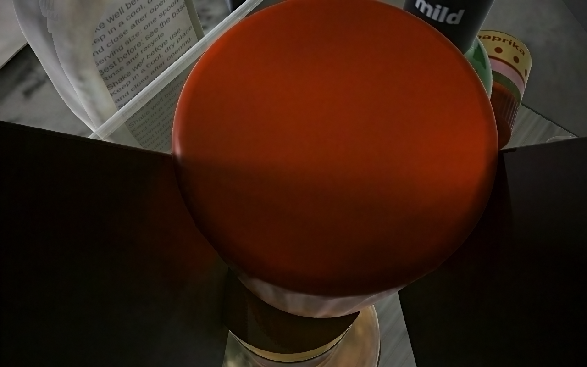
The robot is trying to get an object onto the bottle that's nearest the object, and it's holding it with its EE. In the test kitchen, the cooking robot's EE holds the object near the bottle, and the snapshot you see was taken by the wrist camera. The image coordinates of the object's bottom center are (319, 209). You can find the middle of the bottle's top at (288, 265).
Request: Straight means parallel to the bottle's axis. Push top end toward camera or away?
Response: away
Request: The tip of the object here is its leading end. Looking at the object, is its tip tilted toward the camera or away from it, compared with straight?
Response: away
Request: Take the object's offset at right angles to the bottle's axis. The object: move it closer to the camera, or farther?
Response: Closer
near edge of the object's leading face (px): (316, 318)
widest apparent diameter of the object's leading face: 207 px
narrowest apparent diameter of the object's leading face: 200 px
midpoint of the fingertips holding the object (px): (307, 195)
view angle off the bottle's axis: 14°
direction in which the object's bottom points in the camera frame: [0.00, 0.33, 0.94]
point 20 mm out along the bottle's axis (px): (283, 205)
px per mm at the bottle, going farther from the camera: 8.0
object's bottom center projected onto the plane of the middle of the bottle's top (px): (317, 228)
